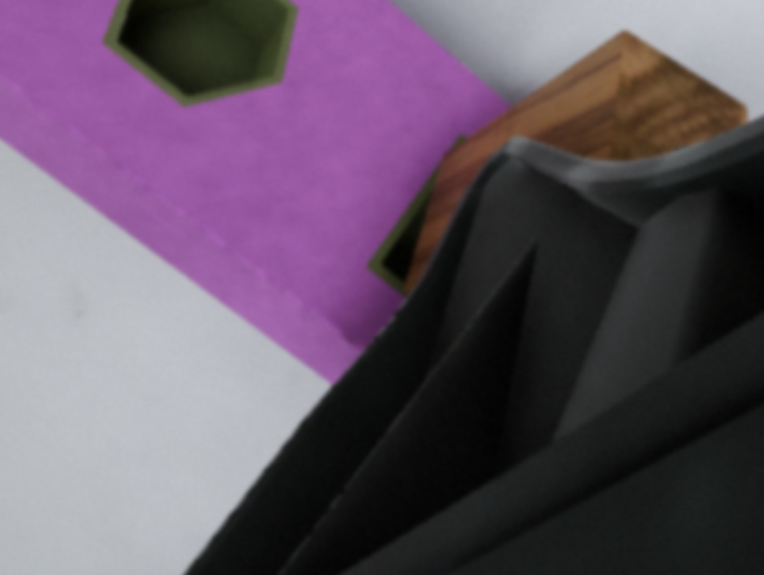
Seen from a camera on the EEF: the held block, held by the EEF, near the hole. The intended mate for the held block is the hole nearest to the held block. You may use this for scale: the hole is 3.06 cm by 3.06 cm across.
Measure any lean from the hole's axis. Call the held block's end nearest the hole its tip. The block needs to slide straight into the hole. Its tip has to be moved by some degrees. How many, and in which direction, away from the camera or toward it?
4 degrees, away from the camera.
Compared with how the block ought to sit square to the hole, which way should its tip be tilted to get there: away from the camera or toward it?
Away from the camera
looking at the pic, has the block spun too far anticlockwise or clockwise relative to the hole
anticlockwise
